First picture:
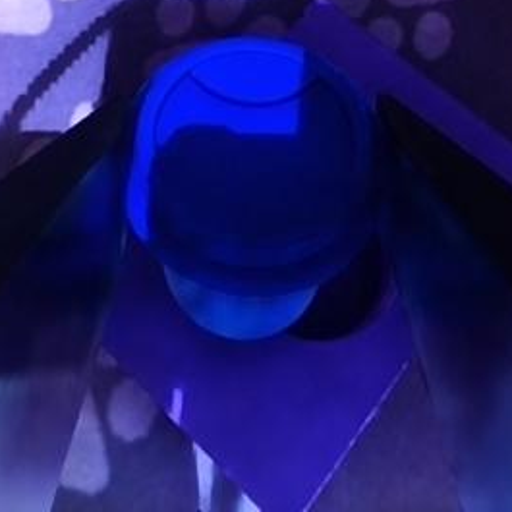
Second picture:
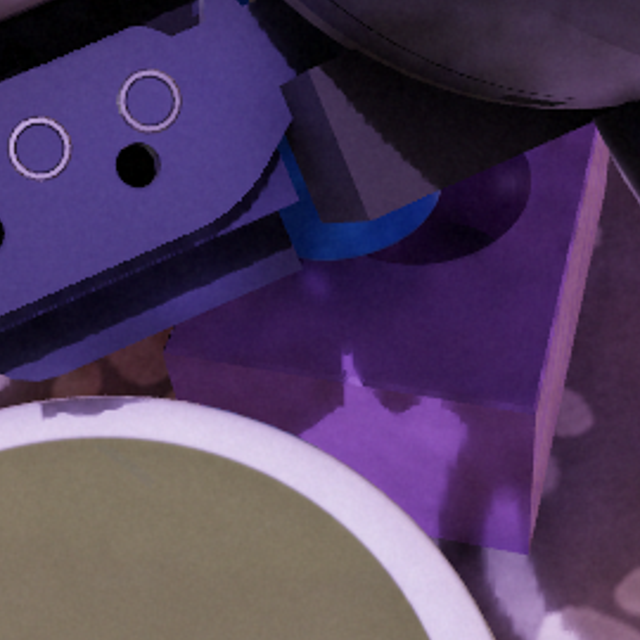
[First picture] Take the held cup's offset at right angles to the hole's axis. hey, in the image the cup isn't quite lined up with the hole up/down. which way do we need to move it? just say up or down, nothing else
up
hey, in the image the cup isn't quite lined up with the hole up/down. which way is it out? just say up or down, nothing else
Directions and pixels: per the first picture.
down
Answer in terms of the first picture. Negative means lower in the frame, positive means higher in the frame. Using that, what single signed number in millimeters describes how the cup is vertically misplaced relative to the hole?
-4 mm
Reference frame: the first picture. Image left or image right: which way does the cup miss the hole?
Image left
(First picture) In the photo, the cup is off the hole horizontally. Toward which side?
The left side
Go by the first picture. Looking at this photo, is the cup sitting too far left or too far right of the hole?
It's sitting too far left.
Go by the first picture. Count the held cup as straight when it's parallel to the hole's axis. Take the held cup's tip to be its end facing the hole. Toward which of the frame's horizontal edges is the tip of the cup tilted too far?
Toward the bottom edge
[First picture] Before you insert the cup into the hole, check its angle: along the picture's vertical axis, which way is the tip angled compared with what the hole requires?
Down
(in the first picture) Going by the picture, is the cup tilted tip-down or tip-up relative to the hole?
tip-down
